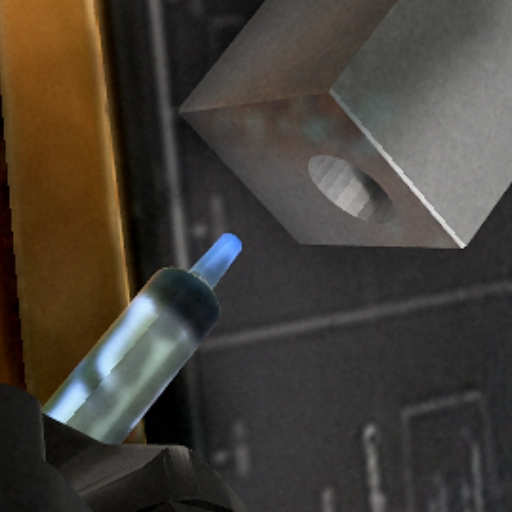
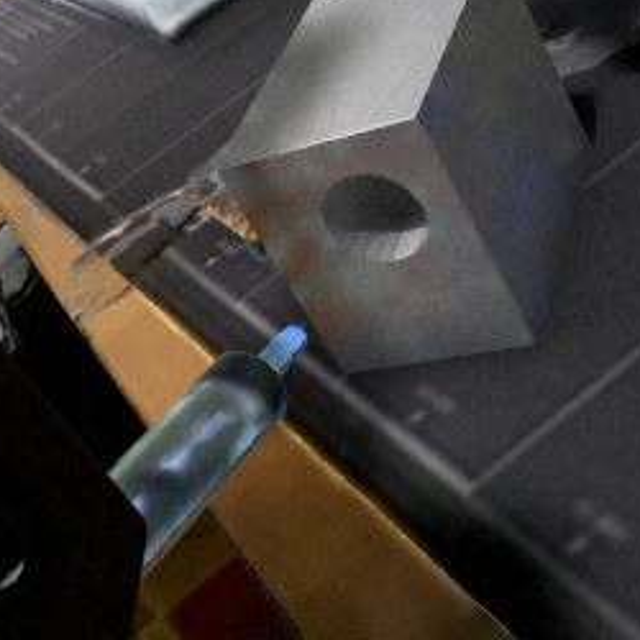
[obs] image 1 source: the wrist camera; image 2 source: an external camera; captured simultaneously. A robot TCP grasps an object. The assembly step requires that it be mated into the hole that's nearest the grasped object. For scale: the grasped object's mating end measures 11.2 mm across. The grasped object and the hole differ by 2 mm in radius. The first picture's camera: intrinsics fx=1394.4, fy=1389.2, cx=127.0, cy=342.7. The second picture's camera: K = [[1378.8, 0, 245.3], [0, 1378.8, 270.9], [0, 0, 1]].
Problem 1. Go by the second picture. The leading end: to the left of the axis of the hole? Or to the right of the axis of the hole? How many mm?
Left, 3.2 mm
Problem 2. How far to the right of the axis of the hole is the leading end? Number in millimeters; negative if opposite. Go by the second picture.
-3.2
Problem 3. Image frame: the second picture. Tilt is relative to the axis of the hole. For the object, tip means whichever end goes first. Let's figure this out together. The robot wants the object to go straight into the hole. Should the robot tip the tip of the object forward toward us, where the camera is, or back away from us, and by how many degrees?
Forward toward us, 2.8 degrees.
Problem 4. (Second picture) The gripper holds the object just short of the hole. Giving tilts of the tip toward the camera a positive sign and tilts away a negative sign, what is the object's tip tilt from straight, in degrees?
-2.8°
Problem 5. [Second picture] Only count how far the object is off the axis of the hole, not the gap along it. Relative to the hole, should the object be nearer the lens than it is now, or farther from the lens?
Nearer
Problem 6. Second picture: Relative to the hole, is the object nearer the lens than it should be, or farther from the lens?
Farther
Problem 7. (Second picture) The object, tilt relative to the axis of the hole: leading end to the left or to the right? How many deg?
Right, 12.9°
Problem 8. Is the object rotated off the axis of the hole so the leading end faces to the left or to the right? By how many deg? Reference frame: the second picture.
Right, 12.9°
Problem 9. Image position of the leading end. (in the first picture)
(233,240)
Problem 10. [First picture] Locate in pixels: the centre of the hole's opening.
(350,189)
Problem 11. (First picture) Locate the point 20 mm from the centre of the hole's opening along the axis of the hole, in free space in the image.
(275,290)
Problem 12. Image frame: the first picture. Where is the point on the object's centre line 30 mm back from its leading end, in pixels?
(117,382)
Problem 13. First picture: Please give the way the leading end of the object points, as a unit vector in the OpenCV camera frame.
[0.57, -0.69, 0.46]
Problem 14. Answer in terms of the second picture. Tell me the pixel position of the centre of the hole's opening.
(374,218)
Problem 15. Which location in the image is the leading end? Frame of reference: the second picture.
(297,335)
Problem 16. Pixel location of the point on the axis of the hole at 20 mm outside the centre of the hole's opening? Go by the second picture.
(332,314)
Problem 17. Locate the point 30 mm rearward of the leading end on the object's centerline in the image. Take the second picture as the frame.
(174,470)
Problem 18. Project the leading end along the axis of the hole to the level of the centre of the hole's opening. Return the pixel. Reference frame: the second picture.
(335,251)
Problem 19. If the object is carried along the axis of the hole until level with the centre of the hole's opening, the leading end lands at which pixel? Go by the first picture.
(300,151)
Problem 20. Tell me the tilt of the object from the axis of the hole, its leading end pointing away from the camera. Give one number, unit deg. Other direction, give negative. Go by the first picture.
13.2
